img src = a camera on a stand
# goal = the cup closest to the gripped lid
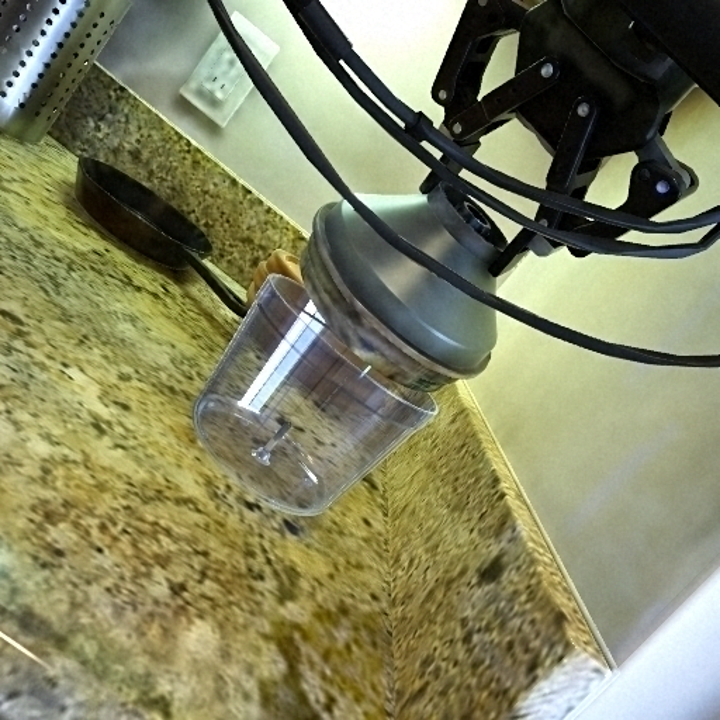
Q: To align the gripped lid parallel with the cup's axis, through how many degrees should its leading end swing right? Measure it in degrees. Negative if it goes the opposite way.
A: +5
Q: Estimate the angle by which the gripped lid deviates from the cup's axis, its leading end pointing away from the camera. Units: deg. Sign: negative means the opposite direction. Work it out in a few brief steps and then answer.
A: If it were straight, the gripped lid would be seen about 83° from end-on
It's seen about 66° from end-on
Its tail end leans 83 - 66 = 17° towards the camera, so its leading end points away from the camera
Final answer: +17
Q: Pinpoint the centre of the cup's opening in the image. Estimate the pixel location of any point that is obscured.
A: (355, 342)
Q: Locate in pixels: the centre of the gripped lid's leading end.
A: (377, 314)
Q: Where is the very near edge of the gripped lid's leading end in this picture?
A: (346, 347)
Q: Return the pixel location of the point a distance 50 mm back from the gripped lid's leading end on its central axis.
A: (432, 259)
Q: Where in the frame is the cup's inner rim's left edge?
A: (274, 275)
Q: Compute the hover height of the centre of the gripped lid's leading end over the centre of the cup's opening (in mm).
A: 22.5 mm
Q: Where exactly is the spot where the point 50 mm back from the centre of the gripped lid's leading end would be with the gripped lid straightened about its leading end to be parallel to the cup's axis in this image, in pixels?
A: (429, 251)
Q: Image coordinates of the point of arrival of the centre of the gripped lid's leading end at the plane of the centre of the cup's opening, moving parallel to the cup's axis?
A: (355, 342)
